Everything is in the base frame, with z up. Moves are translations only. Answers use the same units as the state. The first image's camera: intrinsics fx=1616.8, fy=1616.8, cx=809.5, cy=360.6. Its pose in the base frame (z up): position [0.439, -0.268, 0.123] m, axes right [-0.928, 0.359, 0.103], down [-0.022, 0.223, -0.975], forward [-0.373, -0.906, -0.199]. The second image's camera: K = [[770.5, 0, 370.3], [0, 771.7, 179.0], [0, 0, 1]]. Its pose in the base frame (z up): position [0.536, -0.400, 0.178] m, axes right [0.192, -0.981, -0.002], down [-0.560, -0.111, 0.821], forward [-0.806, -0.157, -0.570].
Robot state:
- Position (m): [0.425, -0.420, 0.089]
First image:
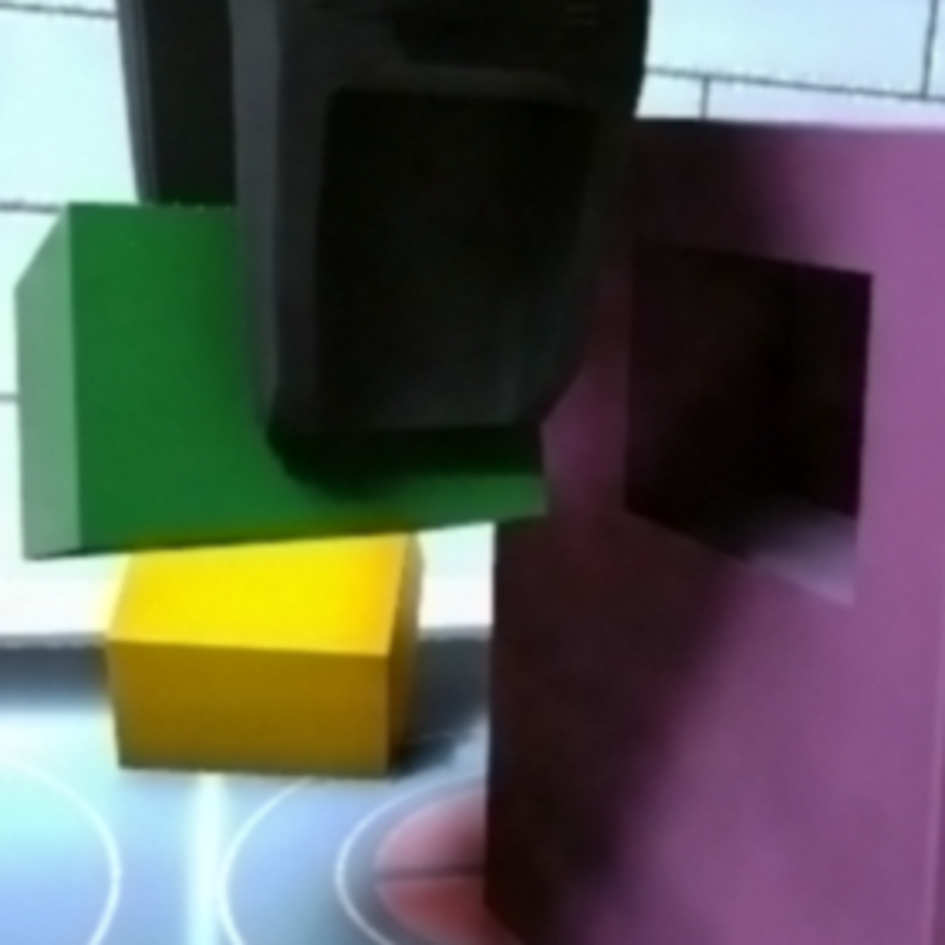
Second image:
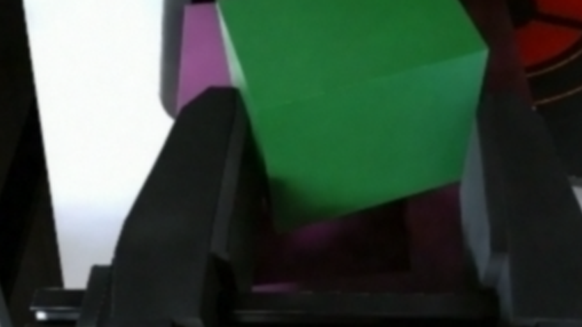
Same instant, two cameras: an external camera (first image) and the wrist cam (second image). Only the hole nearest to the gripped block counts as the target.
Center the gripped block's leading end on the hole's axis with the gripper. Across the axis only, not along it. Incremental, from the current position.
[-0.002, 0.009, 0.000]

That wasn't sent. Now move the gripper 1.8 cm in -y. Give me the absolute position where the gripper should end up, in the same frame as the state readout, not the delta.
[0.425, -0.438, 0.089]
